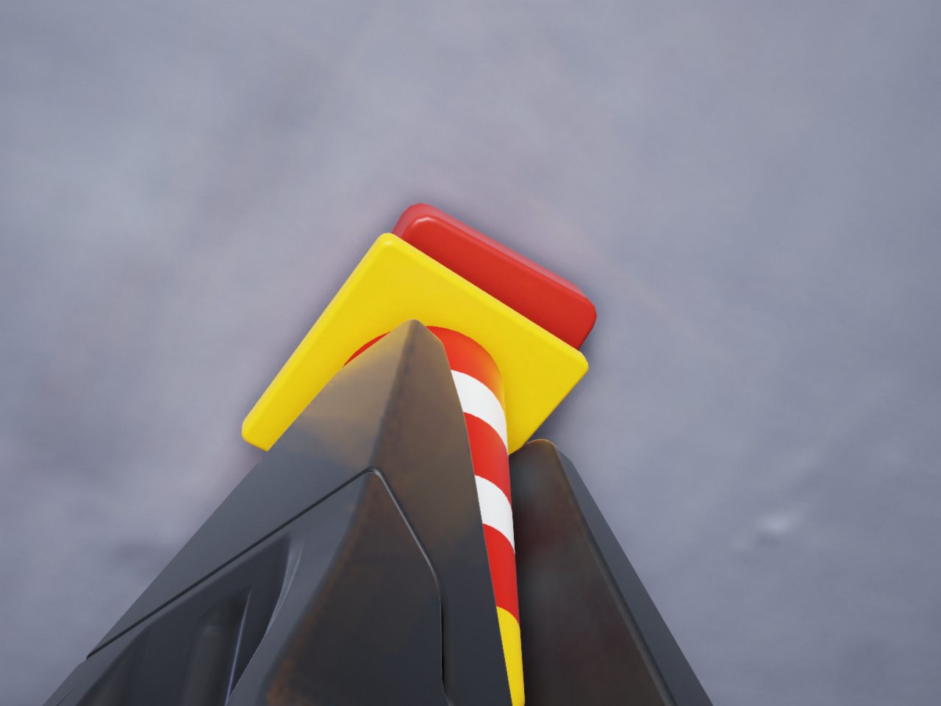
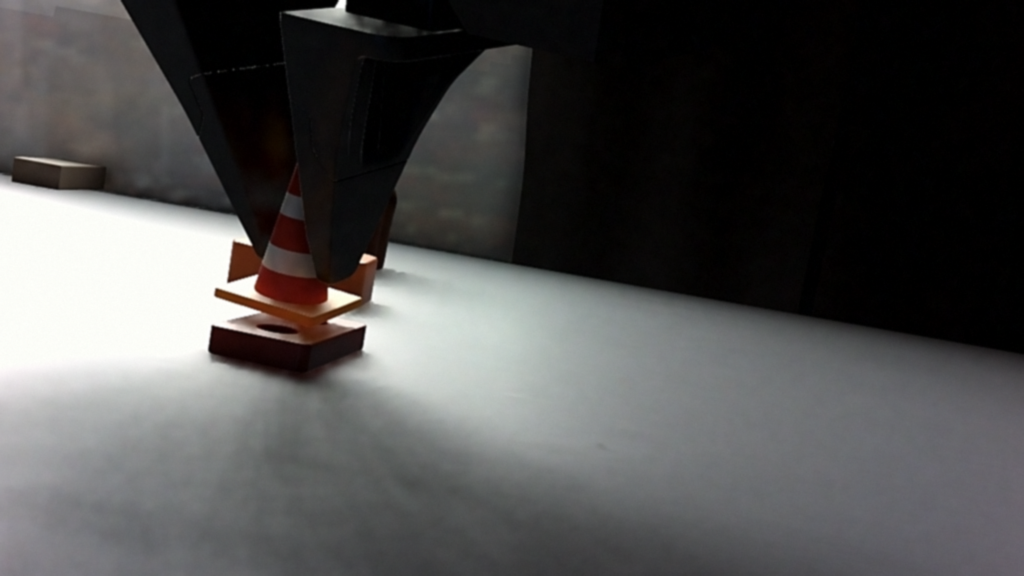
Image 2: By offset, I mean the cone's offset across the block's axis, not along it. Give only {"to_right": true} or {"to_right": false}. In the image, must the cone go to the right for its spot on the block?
{"to_right": true}
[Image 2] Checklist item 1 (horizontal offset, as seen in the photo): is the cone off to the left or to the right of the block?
Left
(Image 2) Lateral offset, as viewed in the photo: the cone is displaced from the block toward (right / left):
Left
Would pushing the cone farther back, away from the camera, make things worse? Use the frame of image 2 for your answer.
Yes
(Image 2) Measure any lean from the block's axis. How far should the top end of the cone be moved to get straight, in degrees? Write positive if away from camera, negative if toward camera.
+7.6°
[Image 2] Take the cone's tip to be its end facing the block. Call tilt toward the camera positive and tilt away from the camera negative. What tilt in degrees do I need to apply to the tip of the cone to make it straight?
+7.6°
